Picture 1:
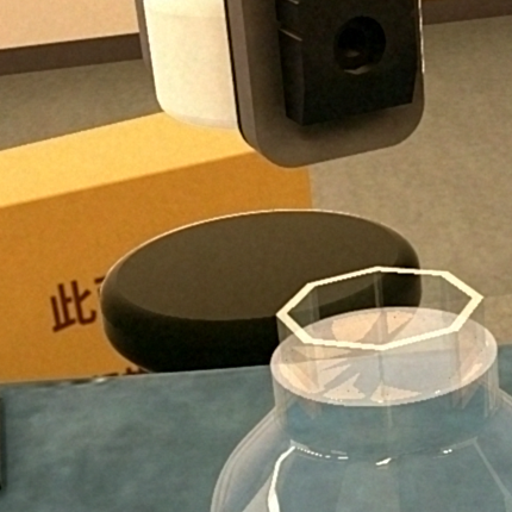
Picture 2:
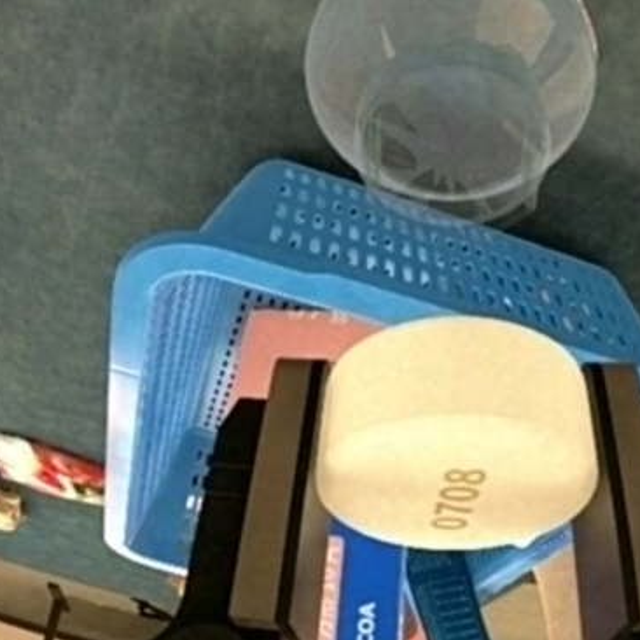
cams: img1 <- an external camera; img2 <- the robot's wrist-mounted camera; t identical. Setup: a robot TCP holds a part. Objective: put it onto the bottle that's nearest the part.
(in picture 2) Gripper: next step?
Shift the part 10.5 mm toward the viewer. Then push it straight on.

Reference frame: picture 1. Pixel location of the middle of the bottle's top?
(378, 305)

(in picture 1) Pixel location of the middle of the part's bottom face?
(290, 92)

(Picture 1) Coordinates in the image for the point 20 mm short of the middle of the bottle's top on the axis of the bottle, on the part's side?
(368, 177)

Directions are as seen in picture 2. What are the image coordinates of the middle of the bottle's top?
(452, 180)

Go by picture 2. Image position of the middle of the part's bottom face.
(455, 394)

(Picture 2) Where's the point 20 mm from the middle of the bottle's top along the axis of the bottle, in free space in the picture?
(454, 268)

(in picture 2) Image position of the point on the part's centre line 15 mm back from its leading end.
(456, 491)

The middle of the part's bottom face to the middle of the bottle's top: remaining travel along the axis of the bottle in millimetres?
34.5 mm

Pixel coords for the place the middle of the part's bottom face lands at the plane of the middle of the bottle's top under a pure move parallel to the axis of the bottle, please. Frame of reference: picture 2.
(454, 228)

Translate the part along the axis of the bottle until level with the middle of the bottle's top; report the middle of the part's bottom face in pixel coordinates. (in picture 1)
(315, 323)
